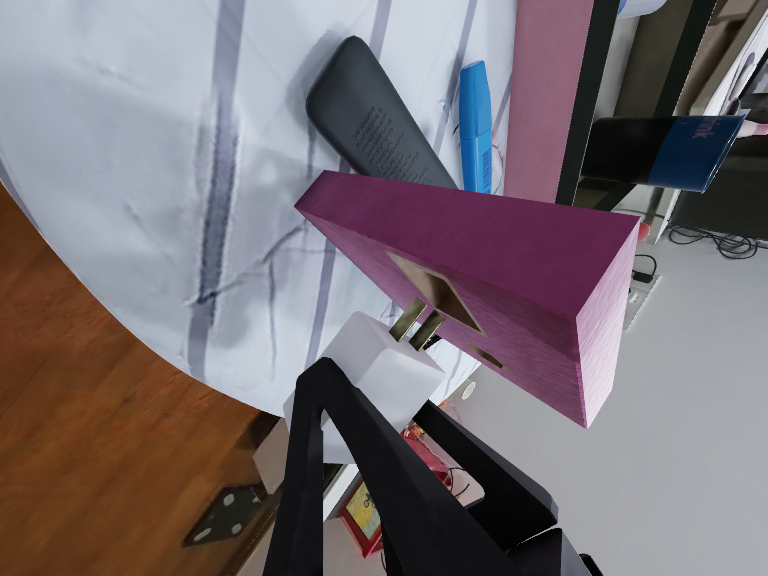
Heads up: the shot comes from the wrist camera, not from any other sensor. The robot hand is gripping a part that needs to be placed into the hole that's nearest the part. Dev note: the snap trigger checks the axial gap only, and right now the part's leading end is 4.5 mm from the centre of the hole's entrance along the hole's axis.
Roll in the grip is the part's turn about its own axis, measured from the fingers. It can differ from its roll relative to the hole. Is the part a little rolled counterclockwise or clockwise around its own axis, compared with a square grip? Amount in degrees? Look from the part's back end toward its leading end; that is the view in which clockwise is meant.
14° counterclockwise

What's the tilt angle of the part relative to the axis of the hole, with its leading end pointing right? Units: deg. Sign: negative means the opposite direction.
+2

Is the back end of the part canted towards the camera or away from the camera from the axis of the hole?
Away

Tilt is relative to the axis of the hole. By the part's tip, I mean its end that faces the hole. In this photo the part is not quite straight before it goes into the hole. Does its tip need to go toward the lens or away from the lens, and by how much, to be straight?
Away from the lens, 12°

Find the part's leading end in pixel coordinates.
(431, 307)

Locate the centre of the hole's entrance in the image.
(439, 297)

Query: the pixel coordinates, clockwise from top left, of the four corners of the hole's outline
(391, 256), (444, 280), (482, 333), (435, 307)

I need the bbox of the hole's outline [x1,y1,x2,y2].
[391, 256, 482, 333]

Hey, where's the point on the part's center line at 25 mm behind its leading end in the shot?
(390, 359)

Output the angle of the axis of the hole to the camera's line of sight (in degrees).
78

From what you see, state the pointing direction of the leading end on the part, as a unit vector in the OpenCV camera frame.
[0.61, -0.79, -0.09]

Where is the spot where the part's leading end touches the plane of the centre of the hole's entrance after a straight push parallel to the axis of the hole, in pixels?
(438, 298)

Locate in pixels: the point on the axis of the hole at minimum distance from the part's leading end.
(432, 306)
